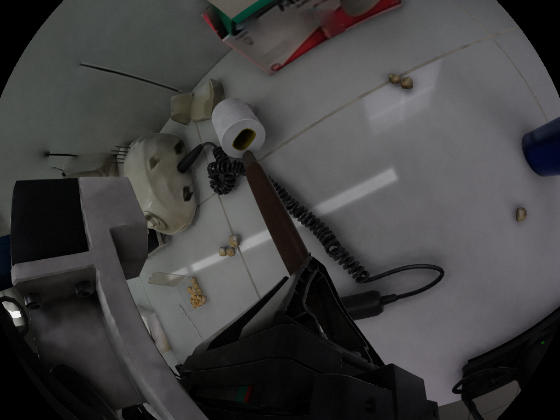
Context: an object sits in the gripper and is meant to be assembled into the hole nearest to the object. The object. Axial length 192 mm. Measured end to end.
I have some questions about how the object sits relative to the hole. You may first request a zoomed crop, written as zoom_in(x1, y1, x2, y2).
zoom_in(180, 110, 280, 210)
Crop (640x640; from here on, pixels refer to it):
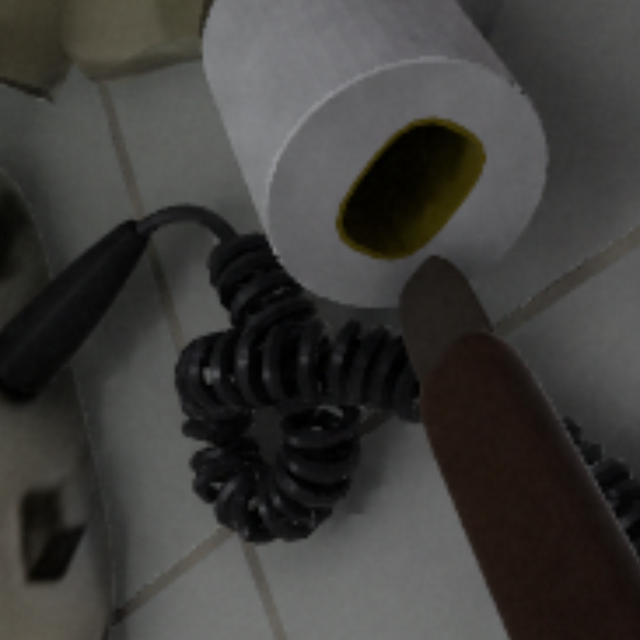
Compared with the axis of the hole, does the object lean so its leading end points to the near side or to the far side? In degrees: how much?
Far side, 1°
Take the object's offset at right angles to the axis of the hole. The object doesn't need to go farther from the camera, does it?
No, it doesn't.
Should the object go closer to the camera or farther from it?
Closer
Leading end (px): (416, 274)
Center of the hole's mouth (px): (410, 190)
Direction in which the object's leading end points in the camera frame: [-0.39, -0.76, 0.53]
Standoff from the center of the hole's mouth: 1.1 mm
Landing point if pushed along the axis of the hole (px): (414, 270)
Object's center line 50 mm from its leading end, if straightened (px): (533, 498)
